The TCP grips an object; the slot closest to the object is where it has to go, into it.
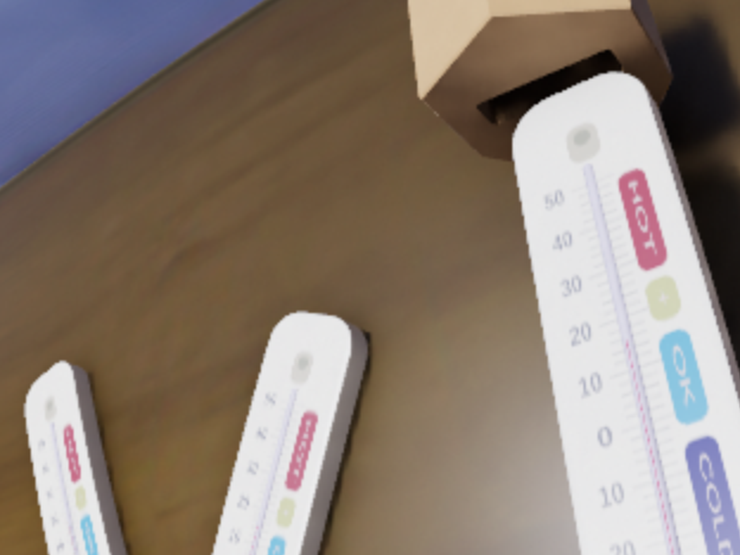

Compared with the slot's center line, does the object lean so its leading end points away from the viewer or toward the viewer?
away
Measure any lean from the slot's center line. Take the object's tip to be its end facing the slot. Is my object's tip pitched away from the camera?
Yes.
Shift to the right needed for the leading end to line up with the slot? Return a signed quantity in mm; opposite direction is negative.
-5
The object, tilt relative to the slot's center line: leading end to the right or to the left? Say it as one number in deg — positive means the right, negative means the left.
0
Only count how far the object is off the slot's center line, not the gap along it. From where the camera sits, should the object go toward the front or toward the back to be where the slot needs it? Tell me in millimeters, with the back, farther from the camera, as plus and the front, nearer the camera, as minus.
-2 mm
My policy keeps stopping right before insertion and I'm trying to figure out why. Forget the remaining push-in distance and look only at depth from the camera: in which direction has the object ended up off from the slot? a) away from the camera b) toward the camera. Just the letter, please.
a
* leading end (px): (577,97)
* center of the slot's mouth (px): (550,88)
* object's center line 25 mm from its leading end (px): (599,188)
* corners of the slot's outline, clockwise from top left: (474,105), (610,47), (625,71), (494,126)
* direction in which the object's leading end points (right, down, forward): [-0.13, -0.76, 0.63]
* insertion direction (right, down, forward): [-0.15, -0.83, 0.53]
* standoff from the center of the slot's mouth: 3 mm
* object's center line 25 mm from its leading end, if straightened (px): (601,197)
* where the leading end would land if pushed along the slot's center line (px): (574,87)
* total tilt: 7°
